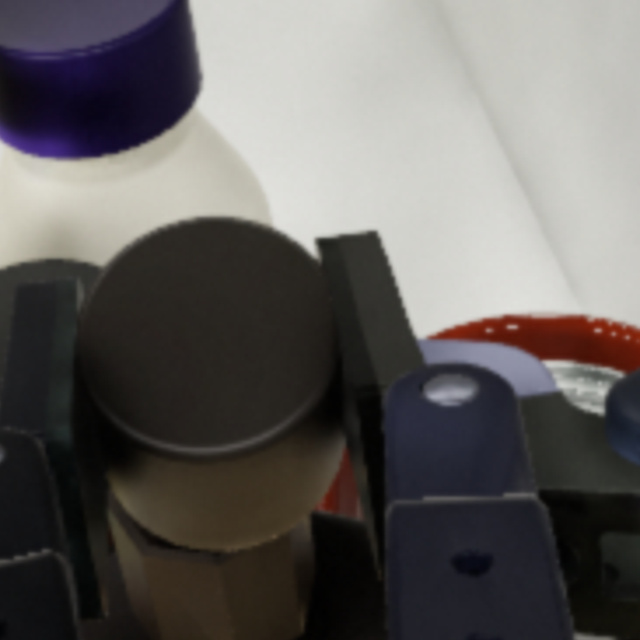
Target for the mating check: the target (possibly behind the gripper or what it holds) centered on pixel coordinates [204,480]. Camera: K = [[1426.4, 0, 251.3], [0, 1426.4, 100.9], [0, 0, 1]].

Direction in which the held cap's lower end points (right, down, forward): [0.05, 0.61, 0.79]
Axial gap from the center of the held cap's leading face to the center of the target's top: 9.0 mm
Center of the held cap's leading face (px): (223, 429)
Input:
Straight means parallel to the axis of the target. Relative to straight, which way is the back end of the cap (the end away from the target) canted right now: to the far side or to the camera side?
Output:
Camera side
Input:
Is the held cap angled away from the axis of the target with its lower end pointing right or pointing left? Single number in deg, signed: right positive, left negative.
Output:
0
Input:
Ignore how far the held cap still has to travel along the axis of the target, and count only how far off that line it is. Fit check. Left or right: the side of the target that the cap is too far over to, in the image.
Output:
Right
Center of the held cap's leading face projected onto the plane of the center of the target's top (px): (231, 476)
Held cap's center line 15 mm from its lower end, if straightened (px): (208, 343)
